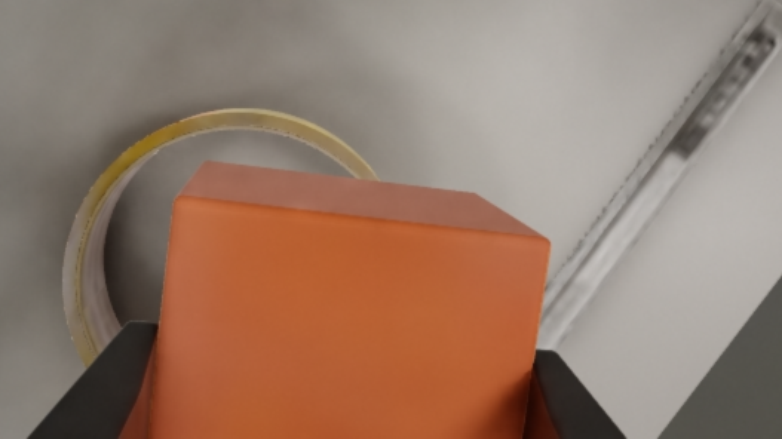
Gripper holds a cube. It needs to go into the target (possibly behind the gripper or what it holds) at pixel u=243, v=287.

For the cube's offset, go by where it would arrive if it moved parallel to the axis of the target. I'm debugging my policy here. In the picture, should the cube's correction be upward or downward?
Downward

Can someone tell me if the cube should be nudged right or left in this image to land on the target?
It should be nudged left.

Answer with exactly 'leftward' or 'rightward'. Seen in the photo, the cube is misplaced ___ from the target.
rightward
